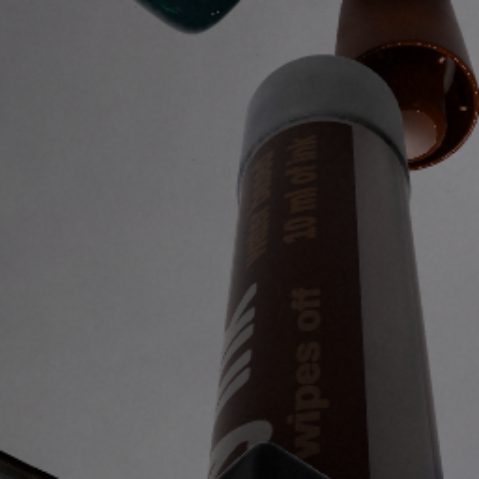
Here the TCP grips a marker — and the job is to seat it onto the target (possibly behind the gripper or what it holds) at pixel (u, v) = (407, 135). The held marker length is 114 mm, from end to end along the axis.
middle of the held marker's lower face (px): [323, 130]
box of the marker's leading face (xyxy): [244, 52, 402, 202]
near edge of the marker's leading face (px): [317, 53]
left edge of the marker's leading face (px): [244, 135]
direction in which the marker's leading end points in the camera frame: [0.00, -0.61, 0.79]
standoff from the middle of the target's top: 3.3 mm
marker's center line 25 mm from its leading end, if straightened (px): [324, 270]
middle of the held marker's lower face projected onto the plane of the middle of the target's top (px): [323, 114]
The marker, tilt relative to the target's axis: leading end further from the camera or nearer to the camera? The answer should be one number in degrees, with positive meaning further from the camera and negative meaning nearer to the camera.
8.8
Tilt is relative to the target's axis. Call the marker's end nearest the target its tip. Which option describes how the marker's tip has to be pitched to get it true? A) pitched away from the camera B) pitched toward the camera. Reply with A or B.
B
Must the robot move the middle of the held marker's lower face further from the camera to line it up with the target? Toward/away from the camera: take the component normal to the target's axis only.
yes
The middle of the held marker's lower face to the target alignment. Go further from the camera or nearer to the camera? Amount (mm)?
3.4 mm further
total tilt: 8.8°
